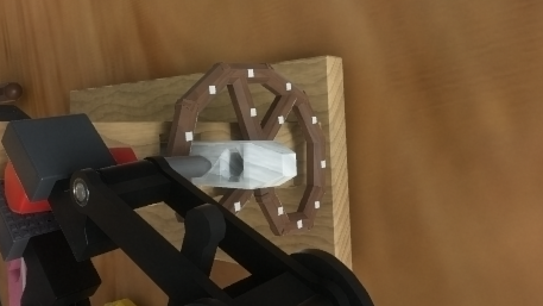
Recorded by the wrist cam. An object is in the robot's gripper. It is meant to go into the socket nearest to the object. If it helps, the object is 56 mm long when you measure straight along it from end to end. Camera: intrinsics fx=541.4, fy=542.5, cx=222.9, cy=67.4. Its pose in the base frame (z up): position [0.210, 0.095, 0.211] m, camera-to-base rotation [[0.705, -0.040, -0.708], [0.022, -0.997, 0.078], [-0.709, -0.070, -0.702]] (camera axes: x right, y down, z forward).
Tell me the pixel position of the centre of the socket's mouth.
(231, 164)
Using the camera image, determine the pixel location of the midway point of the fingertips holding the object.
(33, 160)
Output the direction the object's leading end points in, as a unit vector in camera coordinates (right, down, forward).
[0.76, 0.04, 0.65]
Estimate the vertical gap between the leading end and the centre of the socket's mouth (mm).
3.0 mm
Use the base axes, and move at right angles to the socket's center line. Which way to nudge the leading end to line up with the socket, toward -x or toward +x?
+x
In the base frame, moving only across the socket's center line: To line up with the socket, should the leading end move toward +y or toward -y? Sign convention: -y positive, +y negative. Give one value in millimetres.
-0.5
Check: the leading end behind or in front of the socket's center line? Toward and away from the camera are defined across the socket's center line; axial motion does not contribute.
behind
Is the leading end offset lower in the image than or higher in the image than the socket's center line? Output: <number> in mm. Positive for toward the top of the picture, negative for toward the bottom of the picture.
0.4
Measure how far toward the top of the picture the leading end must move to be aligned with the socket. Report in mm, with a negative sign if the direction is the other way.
-0.4
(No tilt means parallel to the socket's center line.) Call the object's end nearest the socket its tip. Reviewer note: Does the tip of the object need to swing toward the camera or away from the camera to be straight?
The tip needs to swing 4° away from the camera.
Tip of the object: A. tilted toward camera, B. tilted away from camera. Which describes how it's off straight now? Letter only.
A
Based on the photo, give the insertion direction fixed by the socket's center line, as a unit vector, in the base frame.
[0.00, 0.00, -1.00]
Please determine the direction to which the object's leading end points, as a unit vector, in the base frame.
[0.07, 0.02, -1.00]
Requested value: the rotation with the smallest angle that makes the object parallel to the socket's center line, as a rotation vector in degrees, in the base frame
[-1, 4, 0]
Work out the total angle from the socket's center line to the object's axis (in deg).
4°
